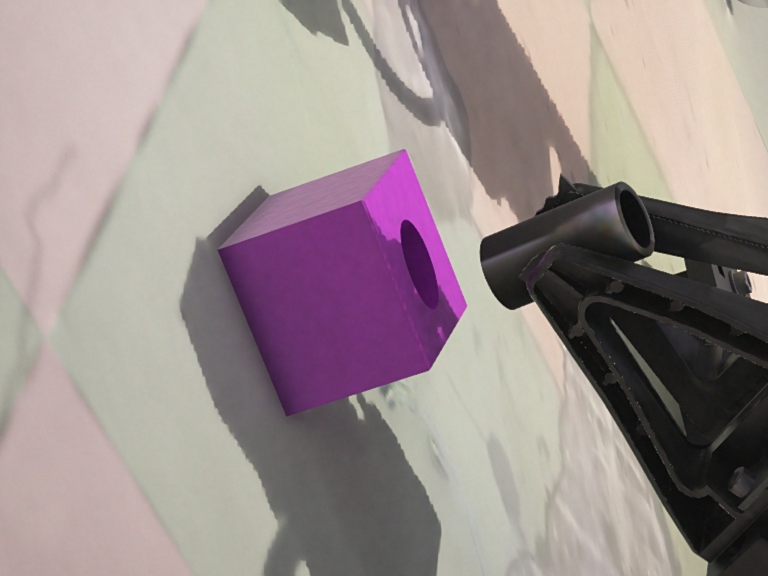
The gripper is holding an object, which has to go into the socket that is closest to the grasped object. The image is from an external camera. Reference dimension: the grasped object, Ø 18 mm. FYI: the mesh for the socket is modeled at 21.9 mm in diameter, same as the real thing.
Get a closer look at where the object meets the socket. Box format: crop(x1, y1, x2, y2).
crop(350, 120, 720, 490)
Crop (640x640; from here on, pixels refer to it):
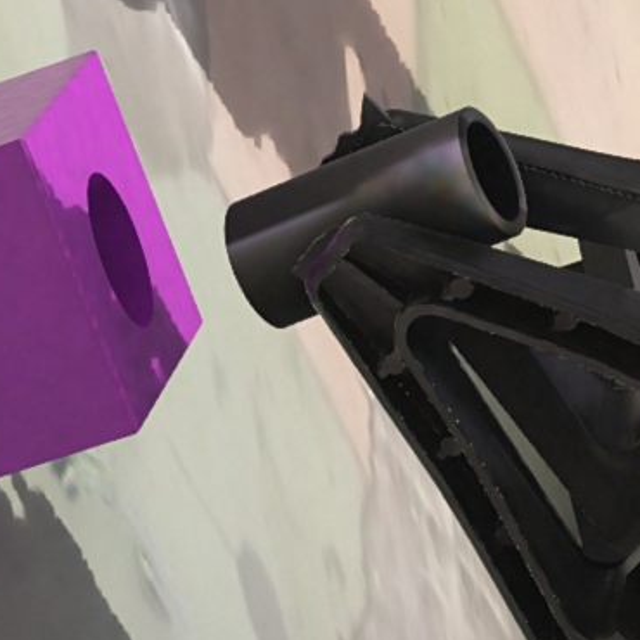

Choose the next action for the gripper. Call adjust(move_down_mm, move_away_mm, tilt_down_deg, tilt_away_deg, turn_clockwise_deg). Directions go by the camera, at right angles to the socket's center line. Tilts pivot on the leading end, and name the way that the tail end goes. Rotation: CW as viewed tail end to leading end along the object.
adjust(-7.8, 1.7, 3, 9, 0)

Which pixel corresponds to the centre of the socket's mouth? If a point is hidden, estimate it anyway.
(120, 250)

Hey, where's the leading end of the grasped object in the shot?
(257, 265)

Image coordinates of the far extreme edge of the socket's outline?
(141, 243)

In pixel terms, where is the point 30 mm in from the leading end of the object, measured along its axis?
(456, 185)

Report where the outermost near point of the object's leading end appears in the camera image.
(232, 275)

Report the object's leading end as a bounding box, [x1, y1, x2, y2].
[222, 202, 292, 329]

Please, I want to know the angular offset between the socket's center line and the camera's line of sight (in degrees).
74.6°

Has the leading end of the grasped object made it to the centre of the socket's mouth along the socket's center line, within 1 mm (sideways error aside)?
No

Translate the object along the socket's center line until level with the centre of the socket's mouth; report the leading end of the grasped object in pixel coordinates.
(135, 306)

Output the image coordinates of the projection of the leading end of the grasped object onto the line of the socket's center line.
(242, 209)
